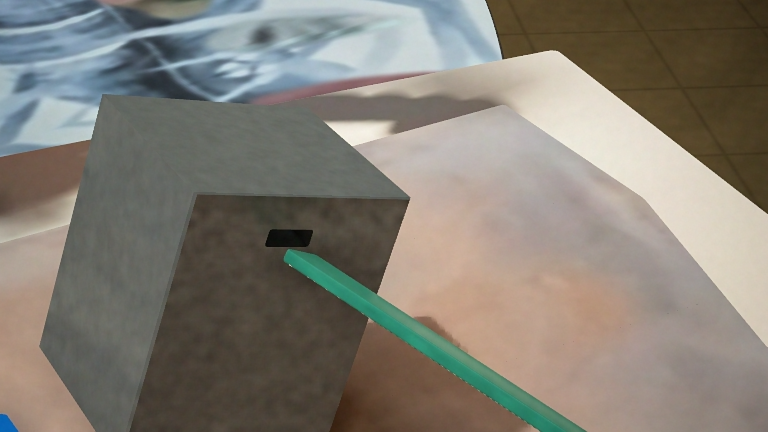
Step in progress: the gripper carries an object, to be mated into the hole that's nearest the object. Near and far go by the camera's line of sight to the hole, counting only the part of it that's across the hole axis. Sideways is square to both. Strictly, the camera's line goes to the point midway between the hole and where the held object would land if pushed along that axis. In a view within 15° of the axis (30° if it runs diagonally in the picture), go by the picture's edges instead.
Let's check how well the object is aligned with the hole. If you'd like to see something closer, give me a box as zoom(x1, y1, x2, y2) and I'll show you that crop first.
zoom(230, 170, 400, 340)
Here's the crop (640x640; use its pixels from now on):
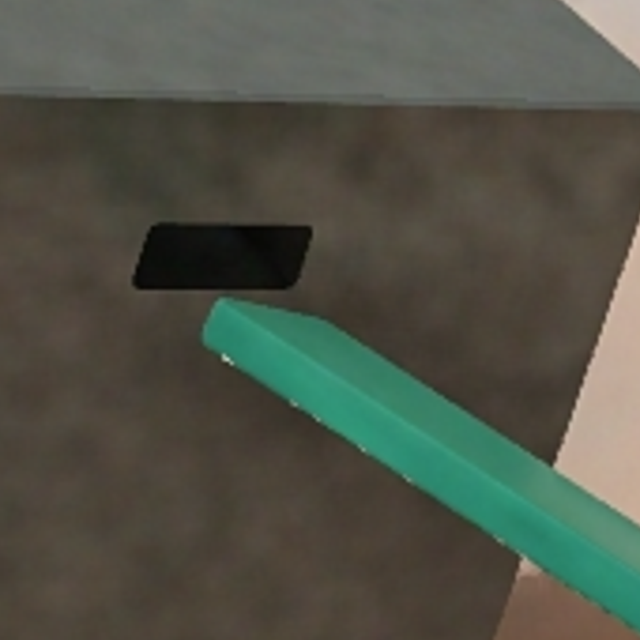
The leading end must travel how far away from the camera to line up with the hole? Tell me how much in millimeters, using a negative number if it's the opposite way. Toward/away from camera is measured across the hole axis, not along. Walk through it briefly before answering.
Leading end at (253,324), hole at (223,256)
Gap along the axis ≈ 3.8 mm
Pushed straight in, it lands at (217,287)
Its miss has a component of 17.8 px further from the camera
Scale that way ≈ 14.04 px/mm
Offset = 17.8 / 14.04 = 1.3 mm
So: -1.3
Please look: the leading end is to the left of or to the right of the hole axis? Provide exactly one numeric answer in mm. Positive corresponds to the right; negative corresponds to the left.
-1.3
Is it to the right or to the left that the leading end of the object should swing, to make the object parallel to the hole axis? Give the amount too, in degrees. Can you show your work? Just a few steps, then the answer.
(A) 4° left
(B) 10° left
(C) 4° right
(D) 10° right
Leading end at (253,324)
10 mm back along its center line: (388,413)
If it were straight, that would be at (350,424)
The difference has a component of 35.1 px to the right
At about 19.97 px/mm, that's 35.1 / 19.97 = 1.8 mm
Its rear end leans asin(1.8 / 10) = 10° that way, so its leading end points to the left
So: D
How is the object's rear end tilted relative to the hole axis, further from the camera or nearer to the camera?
Further
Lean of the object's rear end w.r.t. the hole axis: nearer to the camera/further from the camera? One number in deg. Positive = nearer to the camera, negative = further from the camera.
-10
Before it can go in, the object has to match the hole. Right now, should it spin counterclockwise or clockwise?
counterclockwise
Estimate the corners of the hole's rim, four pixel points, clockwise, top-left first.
(149,223), (316,224), (295,289), (129,289)
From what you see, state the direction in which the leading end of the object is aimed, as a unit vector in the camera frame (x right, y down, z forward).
[-0.71, -0.43, 0.55]
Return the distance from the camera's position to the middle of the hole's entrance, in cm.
28.5 cm
